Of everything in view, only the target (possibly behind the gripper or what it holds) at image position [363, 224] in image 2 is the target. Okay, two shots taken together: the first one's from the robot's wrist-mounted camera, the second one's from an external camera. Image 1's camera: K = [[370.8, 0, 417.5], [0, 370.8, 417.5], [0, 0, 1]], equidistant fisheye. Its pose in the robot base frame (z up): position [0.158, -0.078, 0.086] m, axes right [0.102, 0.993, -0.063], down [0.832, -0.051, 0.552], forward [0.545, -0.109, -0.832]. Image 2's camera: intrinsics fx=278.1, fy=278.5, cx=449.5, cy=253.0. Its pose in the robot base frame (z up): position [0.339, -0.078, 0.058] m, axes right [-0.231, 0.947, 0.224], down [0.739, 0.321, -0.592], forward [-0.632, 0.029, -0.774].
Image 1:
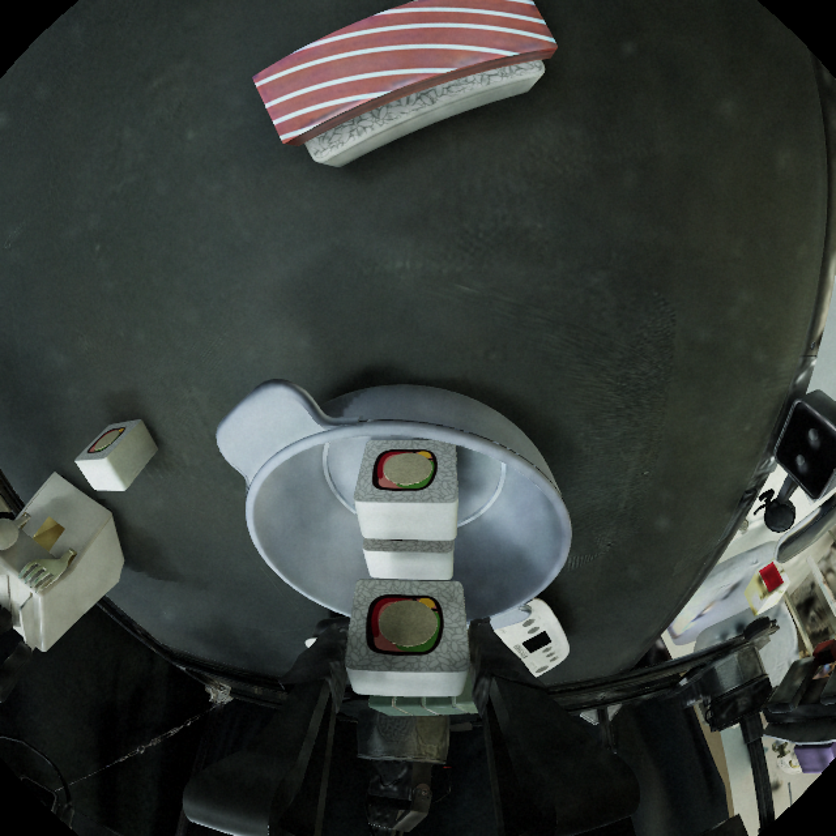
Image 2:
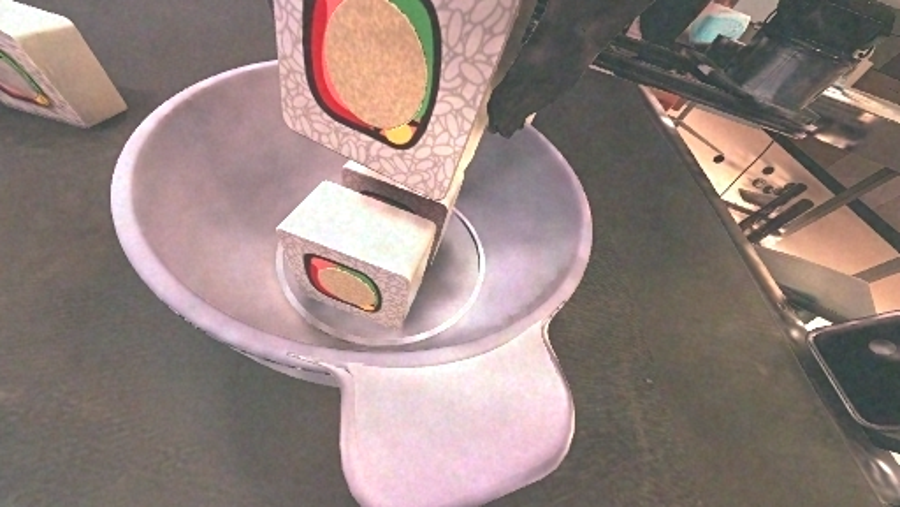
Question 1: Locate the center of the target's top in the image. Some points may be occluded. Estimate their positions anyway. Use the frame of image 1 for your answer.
(409, 566)
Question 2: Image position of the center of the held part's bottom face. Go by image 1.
(409, 549)
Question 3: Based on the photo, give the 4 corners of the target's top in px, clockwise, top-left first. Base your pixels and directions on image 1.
(363, 550), (452, 552), (451, 580), (371, 578)
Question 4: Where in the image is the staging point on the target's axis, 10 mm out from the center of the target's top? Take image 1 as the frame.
(407, 586)
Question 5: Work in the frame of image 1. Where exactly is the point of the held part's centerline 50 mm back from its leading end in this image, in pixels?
(405, 665)
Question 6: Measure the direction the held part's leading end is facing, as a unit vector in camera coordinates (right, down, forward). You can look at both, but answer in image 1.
[0.00, -0.43, 0.90]
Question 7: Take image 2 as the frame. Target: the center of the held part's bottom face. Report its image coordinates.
(391, 186)
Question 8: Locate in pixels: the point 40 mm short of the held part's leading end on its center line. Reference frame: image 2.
(426, 26)
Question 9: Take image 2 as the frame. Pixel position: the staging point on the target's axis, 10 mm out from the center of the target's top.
(363, 196)
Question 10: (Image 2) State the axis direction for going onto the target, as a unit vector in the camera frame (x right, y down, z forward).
[-0.22, 0.59, 0.77]
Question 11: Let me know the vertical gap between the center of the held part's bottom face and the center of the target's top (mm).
2.1 mm
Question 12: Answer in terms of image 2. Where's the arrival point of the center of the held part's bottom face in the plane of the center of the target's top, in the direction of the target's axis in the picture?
(391, 192)
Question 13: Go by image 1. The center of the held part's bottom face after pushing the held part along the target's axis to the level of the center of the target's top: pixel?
(409, 545)
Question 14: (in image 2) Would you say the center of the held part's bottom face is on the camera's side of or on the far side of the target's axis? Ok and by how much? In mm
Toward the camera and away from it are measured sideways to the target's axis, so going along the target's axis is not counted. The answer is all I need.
far side, 13.9 mm
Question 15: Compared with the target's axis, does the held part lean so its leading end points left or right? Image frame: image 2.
left
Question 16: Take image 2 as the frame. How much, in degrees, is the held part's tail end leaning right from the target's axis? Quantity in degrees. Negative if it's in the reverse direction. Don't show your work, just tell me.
7
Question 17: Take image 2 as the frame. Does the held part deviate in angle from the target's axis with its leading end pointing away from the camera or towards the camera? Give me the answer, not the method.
towards
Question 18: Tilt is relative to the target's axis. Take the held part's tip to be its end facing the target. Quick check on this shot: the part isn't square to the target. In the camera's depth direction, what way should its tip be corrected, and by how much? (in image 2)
Away from the camera, 5°
